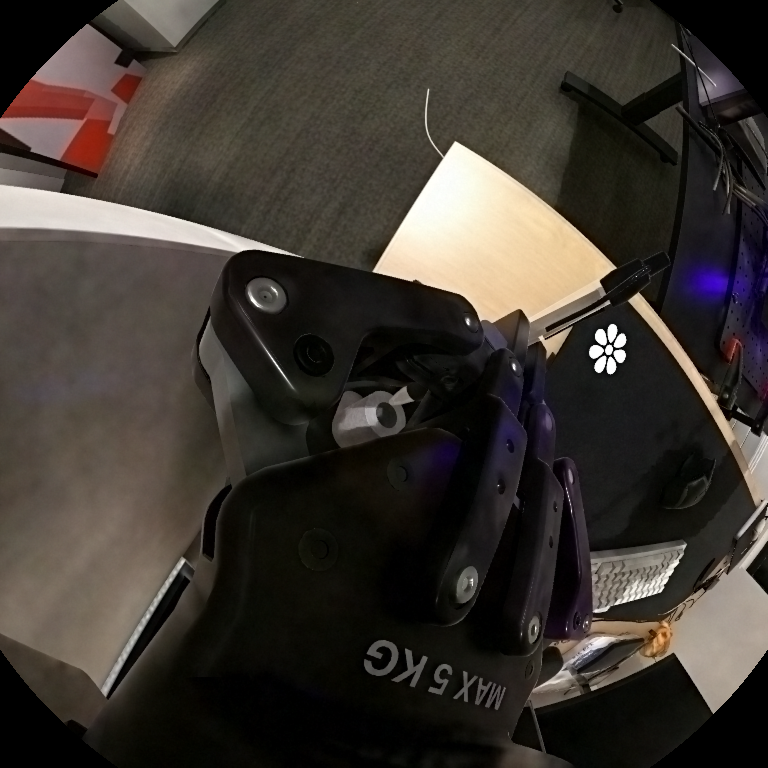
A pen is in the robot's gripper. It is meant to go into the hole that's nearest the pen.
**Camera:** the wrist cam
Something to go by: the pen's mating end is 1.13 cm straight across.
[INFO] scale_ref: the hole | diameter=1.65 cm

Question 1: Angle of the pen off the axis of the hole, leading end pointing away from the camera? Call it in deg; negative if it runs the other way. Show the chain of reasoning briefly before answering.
Leading end at [391, 402]
50 mm back along its center line: [467, 364]
If it were straight, that would be at [466, 365]
The difference has a component of 0.9 px away from the camera
At about 1.12 px/mm, that's 0.9 / 1.12 = 0.8 mm
Its back end leans asin(0.8 / 50) = 1° that way, so its leading end points towards the camera
Answer: -1
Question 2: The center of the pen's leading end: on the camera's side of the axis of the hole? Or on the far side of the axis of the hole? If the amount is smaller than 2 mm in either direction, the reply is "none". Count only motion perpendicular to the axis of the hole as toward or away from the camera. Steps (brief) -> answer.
Leading end at [391, 402], hole at [386, 415]
Gap along the axis ≈ 22.9 mm
Pushed straight in, it lands at [365, 414]
Its miss has a component of 18.8 px towards the camera
Scale that way ≈ 1.24 px/mm
Offset = 18.8 / 1.24 = 15.2 mm
Answer: camera's side
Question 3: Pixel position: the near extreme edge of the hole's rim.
[377, 419]
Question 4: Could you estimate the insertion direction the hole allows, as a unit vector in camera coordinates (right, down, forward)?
[-0.63, 0.35, 0.69]
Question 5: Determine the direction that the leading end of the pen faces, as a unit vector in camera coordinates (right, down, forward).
[-0.64, 0.36, 0.68]
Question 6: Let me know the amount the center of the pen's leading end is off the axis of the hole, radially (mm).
16.0 mm
